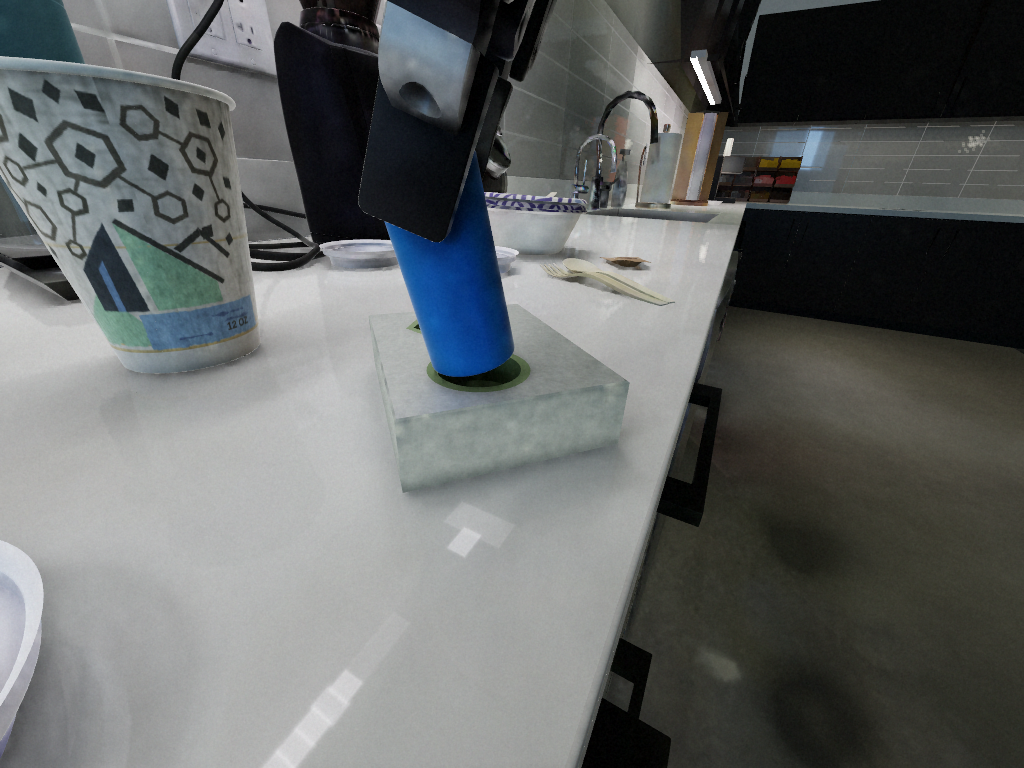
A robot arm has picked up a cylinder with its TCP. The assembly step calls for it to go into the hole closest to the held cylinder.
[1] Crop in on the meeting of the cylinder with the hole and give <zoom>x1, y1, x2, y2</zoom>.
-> <zoom>370, 180, 600, 410</zoom>
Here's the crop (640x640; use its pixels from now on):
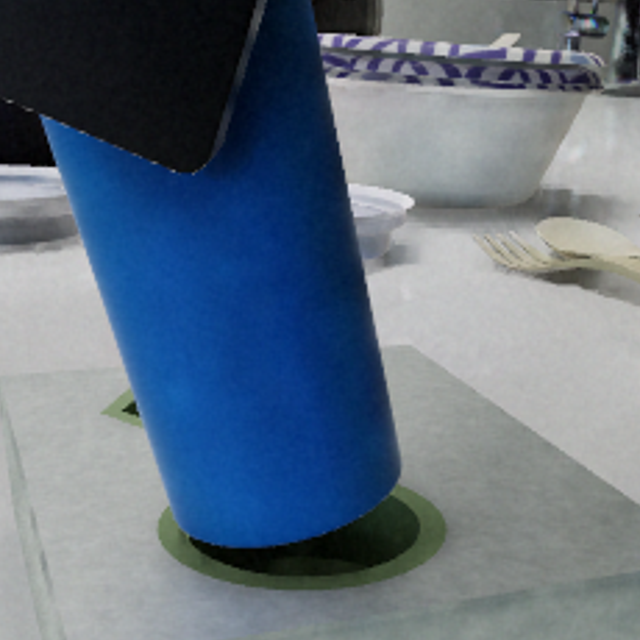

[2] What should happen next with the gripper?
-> Tilt the cylinder's top 12 deg right and 5 deg to the far side, pivoting on its lower end. Shift the cylinder 0.0019 m right and 0.0005 m to the far side. Then slide it straight in.

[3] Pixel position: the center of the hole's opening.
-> (303, 522)

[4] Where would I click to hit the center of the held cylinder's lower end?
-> (288, 486)

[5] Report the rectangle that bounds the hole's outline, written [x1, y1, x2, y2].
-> [184, 477, 419, 576]

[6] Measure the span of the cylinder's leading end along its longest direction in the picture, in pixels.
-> 235 px

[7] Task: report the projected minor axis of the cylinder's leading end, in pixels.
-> 106 px

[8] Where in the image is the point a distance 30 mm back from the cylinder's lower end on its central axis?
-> (227, 252)

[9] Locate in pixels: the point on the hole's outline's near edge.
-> (304, 577)

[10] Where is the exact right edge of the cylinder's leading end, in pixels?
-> (403, 463)

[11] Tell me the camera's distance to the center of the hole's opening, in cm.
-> 14.2 cm

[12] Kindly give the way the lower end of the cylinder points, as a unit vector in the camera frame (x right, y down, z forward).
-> [0.17, 0.83, 0.53]

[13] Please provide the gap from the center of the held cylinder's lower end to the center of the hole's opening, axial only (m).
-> 0.0053 m

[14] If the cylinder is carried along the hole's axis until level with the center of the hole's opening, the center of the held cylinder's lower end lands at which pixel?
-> (288, 524)

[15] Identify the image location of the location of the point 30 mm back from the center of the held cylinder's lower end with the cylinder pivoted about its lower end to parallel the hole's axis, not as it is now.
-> (285, 242)
